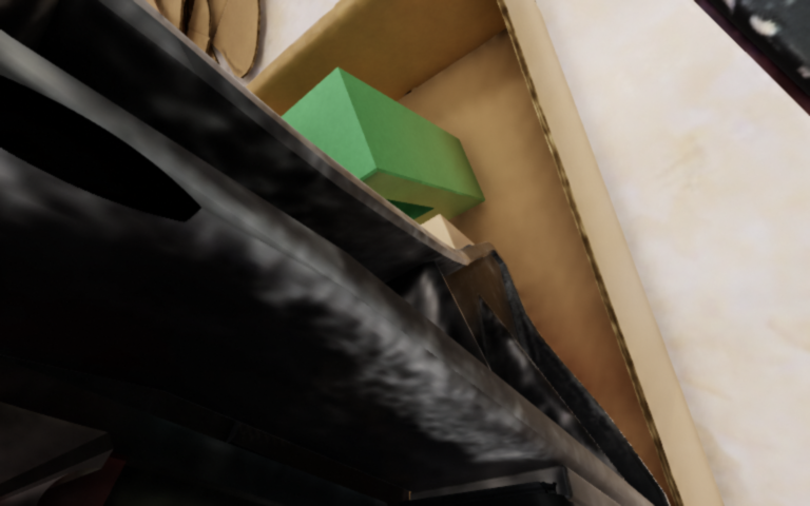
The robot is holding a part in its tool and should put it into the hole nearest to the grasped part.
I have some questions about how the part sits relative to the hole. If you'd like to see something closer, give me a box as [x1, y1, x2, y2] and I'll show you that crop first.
[180, 30, 550, 400]
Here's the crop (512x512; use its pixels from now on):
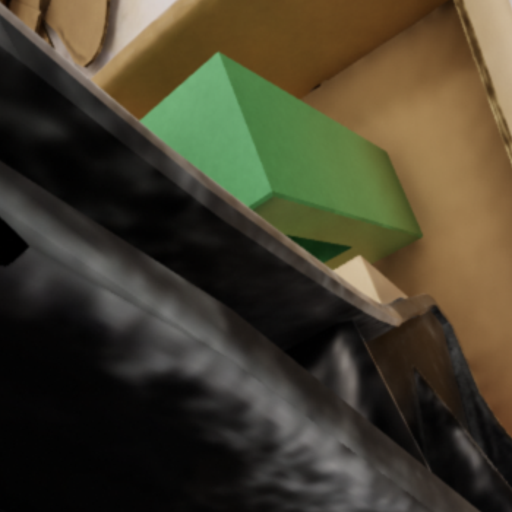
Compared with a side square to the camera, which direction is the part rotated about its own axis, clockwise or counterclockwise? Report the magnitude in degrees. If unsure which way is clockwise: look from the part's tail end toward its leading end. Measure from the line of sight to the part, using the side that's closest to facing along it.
counterclockwise, 20°
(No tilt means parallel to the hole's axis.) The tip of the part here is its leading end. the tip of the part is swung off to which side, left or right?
right
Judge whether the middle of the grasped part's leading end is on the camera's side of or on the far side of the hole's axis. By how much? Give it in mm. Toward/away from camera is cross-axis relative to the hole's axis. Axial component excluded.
camera's side, 4 mm
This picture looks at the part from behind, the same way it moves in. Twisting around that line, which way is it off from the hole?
Clockwise.
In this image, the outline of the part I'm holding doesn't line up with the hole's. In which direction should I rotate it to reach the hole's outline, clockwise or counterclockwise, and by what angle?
Counterclockwise, 7°.
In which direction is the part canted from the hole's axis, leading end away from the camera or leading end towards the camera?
away
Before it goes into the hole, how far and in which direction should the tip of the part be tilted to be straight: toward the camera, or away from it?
18° toward the camera
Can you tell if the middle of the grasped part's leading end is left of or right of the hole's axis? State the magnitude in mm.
right, 13 mm
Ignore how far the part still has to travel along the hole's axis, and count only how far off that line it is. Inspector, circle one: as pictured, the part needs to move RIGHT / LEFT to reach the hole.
Left
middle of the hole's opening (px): x=265, y=272
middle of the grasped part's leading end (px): x=335, y=307
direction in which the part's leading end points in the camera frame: [-0.28, -0.83, 0.49]
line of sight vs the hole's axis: 74°
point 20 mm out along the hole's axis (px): x=292, y=343
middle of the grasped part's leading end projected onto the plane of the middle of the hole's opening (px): x=312, y=249
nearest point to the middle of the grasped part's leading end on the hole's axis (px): x=286, y=329
